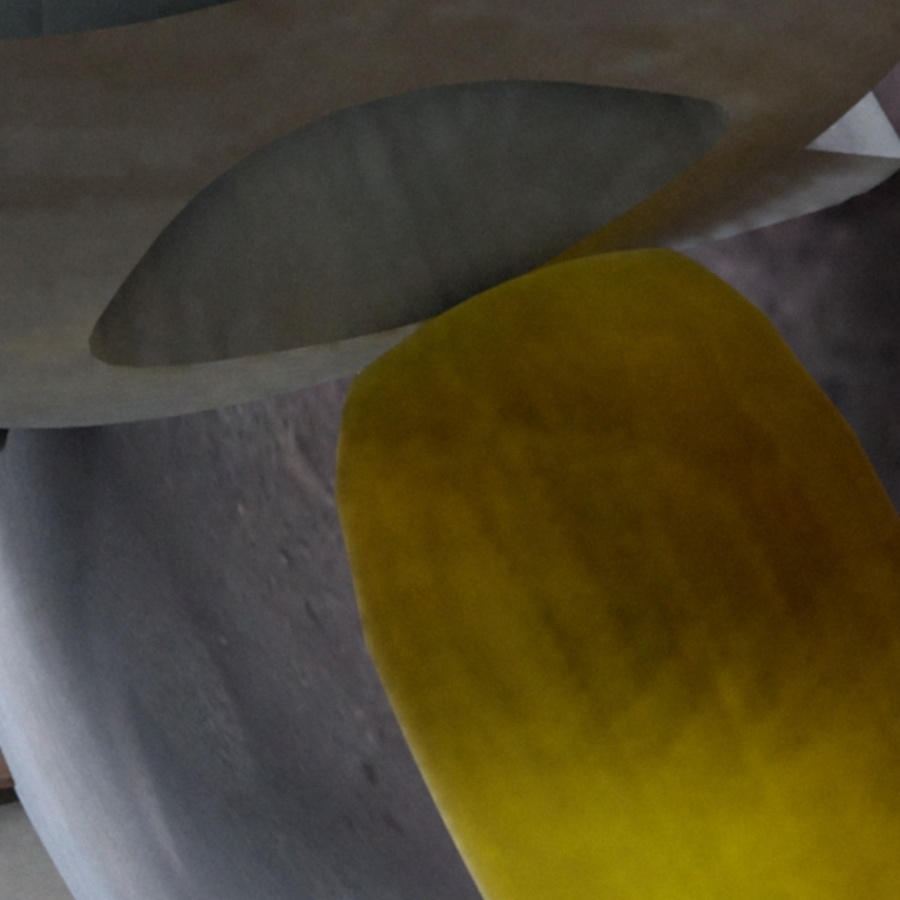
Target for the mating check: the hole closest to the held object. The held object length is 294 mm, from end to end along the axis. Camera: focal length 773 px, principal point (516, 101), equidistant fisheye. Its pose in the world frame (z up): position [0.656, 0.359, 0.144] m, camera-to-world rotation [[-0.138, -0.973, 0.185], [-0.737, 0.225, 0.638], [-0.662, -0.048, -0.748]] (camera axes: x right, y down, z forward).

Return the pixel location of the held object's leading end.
(512, 314)

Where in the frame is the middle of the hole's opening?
(416, 255)

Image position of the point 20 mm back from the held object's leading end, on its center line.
(628, 570)

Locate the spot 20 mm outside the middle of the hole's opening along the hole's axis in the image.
(563, 609)

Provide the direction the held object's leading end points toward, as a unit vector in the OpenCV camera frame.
[-0.39, -0.80, 0.45]

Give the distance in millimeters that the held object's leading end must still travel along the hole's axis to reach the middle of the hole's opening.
2 mm

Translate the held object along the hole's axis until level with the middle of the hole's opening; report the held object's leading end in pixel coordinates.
(499, 283)

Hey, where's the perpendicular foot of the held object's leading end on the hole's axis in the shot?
(432, 297)

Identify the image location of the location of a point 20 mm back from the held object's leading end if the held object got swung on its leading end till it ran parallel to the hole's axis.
(623, 568)

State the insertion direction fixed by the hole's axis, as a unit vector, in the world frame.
[0.94, 0.34, 0.00]

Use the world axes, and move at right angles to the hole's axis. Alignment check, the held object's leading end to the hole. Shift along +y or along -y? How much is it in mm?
-y, 7 mm

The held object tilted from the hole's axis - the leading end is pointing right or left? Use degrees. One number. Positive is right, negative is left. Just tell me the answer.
-1

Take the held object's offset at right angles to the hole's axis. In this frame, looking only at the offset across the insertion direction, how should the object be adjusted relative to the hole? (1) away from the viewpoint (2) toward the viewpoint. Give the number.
2

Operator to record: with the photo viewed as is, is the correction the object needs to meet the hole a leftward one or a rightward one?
Leftward

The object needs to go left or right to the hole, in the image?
Left

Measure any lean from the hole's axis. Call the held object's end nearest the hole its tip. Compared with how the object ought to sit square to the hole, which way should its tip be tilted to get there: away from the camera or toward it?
Toward it

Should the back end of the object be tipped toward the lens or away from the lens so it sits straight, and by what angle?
Away from the lens, 4°

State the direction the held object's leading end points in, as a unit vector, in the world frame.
[0.92, 0.39, -0.04]
